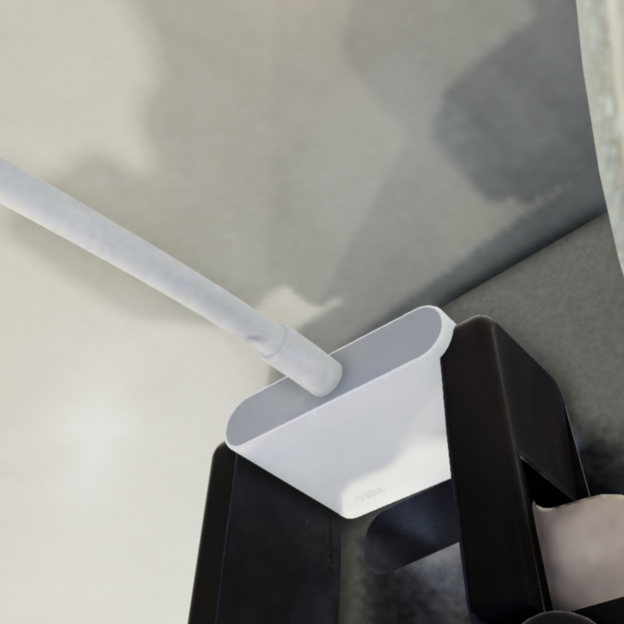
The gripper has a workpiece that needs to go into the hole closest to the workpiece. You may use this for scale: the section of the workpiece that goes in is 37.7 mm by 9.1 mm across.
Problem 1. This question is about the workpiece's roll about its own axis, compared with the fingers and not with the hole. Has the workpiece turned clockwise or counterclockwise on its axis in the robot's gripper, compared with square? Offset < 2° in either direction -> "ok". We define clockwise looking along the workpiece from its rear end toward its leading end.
ok
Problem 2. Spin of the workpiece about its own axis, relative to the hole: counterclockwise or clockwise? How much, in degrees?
2.0° clockwise
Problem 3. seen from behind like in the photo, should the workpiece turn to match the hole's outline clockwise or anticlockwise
anticlockwise
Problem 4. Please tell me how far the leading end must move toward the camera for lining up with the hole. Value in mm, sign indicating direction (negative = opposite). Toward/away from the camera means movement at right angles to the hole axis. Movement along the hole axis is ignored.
6.4
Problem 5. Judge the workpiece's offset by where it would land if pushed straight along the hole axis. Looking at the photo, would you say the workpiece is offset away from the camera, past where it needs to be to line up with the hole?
Yes
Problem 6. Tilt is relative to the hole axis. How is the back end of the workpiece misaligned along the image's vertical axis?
Tilted up
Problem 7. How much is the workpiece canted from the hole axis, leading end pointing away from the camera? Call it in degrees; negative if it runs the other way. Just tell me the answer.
0.7
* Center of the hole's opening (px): (465, 504)
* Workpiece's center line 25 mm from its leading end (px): (331, 380)
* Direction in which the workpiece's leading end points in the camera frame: [0.58, 0.59, 0.56]
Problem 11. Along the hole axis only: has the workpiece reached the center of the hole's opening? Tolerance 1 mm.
No
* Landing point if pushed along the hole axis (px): (448, 470)
